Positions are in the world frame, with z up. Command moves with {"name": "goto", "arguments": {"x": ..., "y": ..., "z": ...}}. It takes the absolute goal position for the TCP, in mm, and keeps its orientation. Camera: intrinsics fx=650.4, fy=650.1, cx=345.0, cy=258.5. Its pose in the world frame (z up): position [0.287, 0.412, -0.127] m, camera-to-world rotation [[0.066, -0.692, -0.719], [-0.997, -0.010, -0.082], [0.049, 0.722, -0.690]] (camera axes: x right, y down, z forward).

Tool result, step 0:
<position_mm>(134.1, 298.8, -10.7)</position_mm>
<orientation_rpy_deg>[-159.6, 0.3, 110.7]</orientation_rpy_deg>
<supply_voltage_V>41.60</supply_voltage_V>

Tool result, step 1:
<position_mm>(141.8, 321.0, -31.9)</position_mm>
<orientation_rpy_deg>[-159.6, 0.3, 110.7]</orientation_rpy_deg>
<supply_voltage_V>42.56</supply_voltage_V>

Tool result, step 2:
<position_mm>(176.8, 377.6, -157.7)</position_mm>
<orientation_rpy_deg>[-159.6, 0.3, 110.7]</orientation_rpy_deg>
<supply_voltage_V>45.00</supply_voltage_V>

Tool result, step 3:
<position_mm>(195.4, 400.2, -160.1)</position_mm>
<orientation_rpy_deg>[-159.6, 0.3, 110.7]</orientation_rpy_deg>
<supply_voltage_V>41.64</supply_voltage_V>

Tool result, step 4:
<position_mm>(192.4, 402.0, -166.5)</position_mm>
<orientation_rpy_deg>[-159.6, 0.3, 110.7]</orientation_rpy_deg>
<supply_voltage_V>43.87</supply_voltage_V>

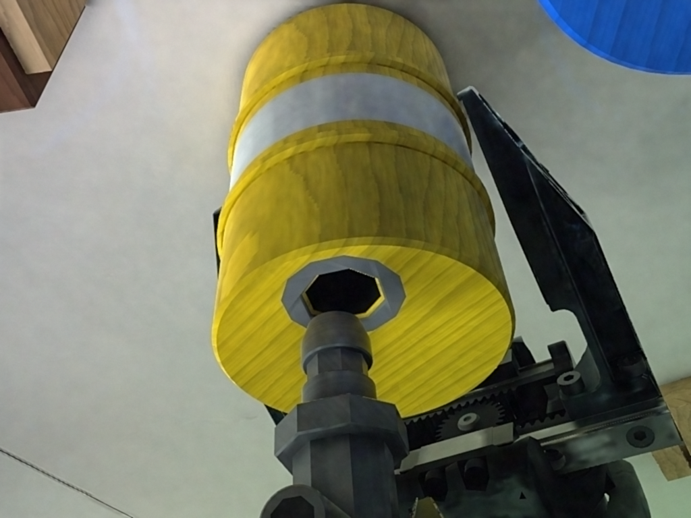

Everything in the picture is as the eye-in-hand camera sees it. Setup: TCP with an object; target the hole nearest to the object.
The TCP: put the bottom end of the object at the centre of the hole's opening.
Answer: {"name": "goto", "arguments": {"x": 192.6, "y": 400.2, "z": -172.8}}
